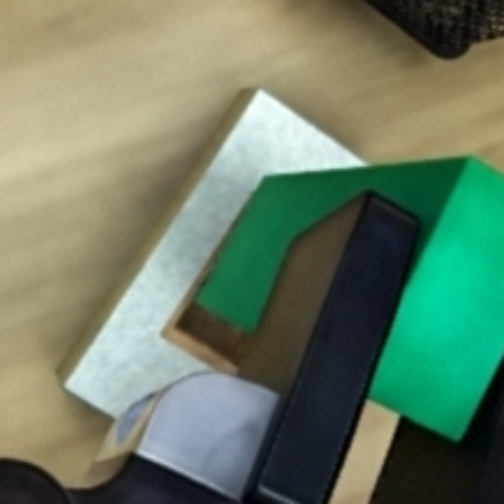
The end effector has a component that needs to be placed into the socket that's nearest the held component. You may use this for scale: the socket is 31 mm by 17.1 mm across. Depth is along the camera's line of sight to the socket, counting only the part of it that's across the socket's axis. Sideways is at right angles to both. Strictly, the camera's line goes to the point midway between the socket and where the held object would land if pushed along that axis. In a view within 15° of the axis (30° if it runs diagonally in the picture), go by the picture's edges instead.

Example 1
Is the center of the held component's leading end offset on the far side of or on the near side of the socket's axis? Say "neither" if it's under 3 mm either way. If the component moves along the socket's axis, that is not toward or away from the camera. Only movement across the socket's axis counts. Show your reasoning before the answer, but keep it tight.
Leading end at [261, 255], socket at [246, 287]
Gap along the axis ≈ 13.1 mm
Pushed straight in, it lands at [244, 248]
Its miss has a component of 19.5 px to the near side
Scale that way ≈ 4.54 px/mm
Offset = 19.5 / 4.54 = 4.3 mm
=> Near side
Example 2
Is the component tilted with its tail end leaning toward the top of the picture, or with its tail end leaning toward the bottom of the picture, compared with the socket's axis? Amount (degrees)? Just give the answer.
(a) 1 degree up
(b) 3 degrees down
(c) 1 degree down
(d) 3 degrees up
d
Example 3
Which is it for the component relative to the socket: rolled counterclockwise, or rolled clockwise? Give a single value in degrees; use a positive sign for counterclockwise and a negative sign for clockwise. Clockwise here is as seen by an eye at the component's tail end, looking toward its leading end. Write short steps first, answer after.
Across its leading end, its midline runs from [226, 319] to [295, 191]
Matched to the socket, that would run from [222, 316] to [299, 194]
So it's rolled about 4° counterclockwise
=> +4
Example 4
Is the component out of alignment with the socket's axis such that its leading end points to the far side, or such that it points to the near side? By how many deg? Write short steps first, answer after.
Leading end at [261, 255]
50 mm back along its center line: [347, 273]
If it were straight, that would be at [353, 294]
The difference has a component of 14.2 px to the near side
At about 6.2 px/mm, that's 14.2 / 6.2 = 2.3 mm
Its tail end leans asin(2.3 / 50) = 3° that way, so its leading end points to the far side
=> Far side, 3 degrees
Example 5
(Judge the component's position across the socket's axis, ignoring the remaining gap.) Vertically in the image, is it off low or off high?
High
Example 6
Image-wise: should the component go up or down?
Down
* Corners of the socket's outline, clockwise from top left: [253, 204], [317, 246], [238, 368], [172, 327]
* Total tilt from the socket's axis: 4 degrees
